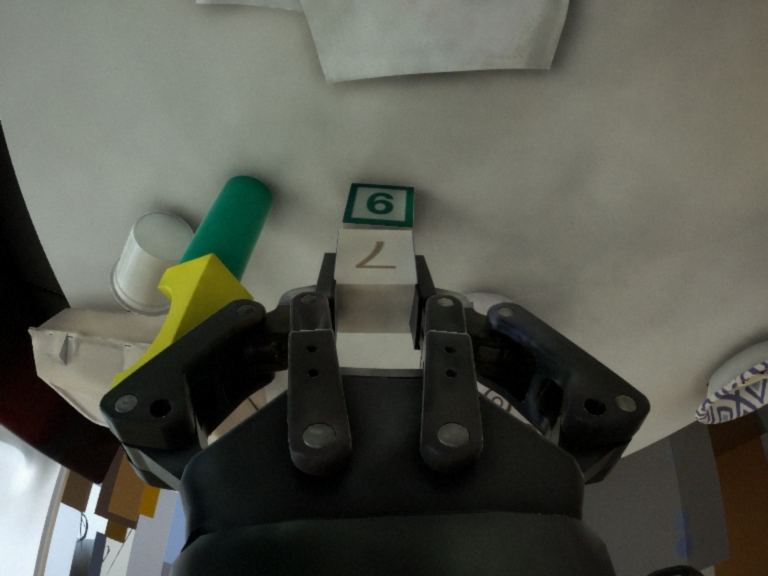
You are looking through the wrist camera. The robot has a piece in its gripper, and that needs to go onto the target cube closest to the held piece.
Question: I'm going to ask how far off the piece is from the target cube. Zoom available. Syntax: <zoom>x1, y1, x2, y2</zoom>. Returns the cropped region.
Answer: <zoom>270, 190, 450, 370</zoom>
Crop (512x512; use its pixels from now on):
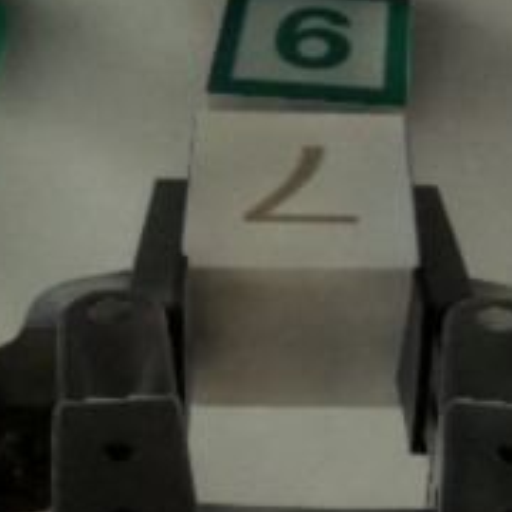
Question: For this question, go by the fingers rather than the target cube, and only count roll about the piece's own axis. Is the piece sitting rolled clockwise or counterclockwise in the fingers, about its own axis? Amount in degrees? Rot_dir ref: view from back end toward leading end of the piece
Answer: 1° counterclockwise
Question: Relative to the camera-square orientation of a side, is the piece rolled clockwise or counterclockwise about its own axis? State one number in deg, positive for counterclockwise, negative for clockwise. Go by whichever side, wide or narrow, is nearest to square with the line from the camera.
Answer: -1
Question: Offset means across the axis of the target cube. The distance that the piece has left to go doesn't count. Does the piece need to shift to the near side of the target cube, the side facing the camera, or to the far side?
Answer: far
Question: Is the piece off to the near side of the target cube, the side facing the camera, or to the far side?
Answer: near
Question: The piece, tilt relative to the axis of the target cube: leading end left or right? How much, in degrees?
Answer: 5° left
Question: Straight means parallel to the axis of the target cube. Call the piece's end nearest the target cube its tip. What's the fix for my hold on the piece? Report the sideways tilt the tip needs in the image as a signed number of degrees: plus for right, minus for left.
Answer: 5°
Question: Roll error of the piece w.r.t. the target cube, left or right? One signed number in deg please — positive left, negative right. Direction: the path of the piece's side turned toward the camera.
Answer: 0
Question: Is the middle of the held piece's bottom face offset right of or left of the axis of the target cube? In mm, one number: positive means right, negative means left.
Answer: -0.4
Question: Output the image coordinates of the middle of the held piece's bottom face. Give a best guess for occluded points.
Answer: (298, 187)
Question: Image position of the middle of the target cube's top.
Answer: (302, 172)
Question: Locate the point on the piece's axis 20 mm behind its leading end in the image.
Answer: (298, 287)
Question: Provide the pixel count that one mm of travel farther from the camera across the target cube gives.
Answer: 4.6
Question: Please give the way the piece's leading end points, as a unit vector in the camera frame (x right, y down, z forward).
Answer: [-0.02, -0.74, 0.67]
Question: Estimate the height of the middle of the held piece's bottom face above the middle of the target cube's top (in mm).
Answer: 5.7
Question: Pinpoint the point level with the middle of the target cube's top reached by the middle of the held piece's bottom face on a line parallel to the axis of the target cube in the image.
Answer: (301, 161)
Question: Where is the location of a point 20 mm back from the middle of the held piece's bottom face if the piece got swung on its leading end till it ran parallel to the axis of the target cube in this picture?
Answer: (285, 288)
